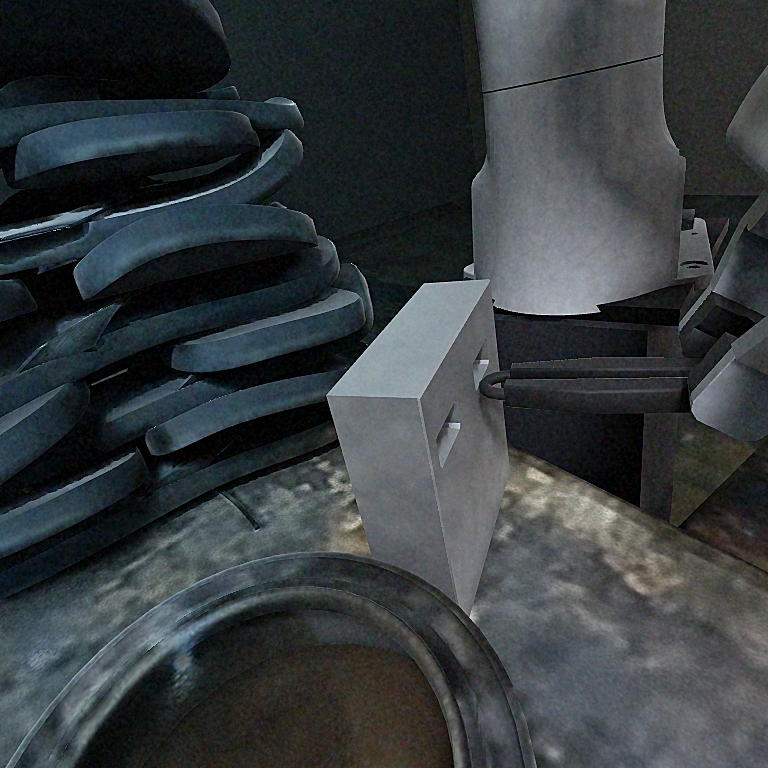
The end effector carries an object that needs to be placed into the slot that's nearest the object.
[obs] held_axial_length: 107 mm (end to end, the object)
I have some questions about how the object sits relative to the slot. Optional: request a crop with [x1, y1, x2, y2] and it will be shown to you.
[410, 280, 690, 560]
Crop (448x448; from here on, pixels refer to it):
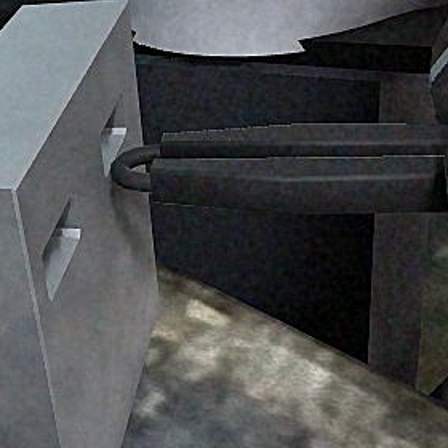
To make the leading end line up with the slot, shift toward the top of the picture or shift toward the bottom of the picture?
up
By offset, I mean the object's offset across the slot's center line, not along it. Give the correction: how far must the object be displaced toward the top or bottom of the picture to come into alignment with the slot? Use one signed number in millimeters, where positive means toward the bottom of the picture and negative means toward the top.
-7.0 mm
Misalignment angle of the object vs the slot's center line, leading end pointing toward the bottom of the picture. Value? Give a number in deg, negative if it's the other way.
1
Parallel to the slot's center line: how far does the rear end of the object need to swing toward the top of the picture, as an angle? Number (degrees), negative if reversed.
-1
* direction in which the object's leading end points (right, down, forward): [-0.91, 0.00, 0.42]
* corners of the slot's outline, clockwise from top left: [121, 91], [126, 132], [105, 180], [99, 136]
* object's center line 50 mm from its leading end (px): [381, 167]
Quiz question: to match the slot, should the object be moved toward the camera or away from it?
Away from it
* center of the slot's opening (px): [113, 134]
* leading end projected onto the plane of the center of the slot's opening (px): [104, 167]
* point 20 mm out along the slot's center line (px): [210, 134]
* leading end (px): [110, 167]
